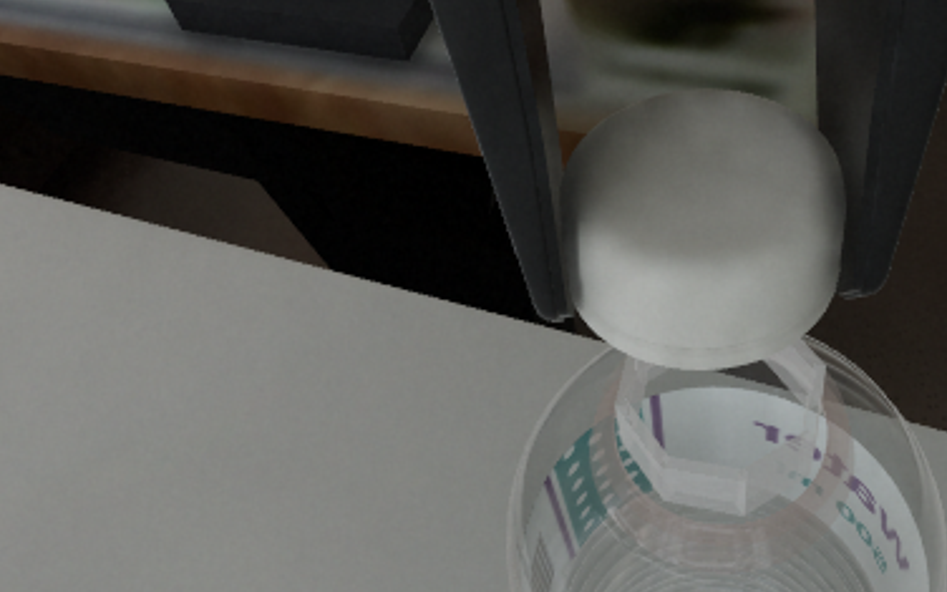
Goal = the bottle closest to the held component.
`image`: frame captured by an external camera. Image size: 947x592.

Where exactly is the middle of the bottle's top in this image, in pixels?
(719, 384)
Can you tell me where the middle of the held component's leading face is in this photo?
(698, 258)
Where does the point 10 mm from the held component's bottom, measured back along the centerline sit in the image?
(698, 191)
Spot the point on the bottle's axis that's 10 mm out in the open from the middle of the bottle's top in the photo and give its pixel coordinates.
(719, 336)
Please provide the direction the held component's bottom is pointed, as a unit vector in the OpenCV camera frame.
[0.14, 0.61, 0.78]
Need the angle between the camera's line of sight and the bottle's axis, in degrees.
29
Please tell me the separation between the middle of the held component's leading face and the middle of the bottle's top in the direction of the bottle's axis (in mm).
12
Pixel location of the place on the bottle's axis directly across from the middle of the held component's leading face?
(719, 327)
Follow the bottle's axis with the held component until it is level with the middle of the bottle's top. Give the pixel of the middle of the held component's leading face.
(699, 318)
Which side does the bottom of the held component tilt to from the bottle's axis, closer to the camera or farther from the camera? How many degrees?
4° closer
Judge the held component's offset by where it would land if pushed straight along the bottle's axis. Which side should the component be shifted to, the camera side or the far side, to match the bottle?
The camera side, 9 mm.
